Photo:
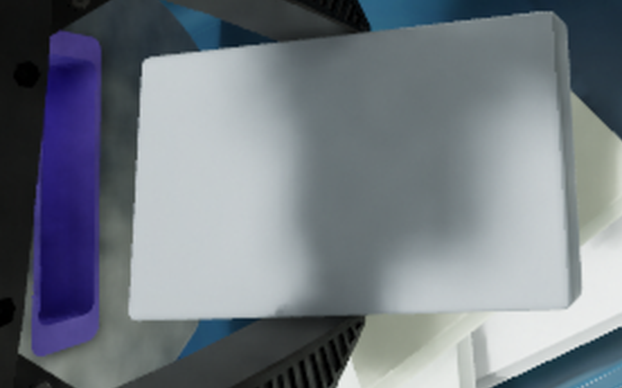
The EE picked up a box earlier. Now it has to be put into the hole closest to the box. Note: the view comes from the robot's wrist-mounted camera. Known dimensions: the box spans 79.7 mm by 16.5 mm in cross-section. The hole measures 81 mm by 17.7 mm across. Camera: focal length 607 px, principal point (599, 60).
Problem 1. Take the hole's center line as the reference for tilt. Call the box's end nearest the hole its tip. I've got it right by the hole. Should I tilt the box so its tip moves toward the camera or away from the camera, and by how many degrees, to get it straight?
Tip toward the camera, 6°
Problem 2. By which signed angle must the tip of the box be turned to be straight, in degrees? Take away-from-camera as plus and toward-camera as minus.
-6°
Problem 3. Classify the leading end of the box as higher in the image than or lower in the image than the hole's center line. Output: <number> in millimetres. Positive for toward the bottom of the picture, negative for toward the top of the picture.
3
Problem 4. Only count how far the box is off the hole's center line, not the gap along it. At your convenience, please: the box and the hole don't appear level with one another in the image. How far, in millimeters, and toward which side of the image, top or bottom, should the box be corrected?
Toward the top, 3 mm
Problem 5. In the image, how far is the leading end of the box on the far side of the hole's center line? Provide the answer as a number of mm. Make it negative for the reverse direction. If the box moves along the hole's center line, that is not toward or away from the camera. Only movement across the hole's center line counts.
5
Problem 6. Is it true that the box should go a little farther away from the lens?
No
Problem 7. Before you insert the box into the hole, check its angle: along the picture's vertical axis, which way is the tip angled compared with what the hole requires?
Up
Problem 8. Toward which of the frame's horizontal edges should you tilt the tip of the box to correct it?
Toward the bottom edge
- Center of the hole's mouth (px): (69, 184)
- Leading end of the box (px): (155, 183)
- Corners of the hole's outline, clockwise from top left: (44, 52), (96, 61), (93, 312), (38, 328)
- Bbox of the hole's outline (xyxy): [38, 52, 96, 328]
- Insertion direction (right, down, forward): [-0.99, 0.13, 0.06]
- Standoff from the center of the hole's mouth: 24 mm
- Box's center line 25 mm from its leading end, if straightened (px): (229, 174)
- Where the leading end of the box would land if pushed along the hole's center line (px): (84, 193)
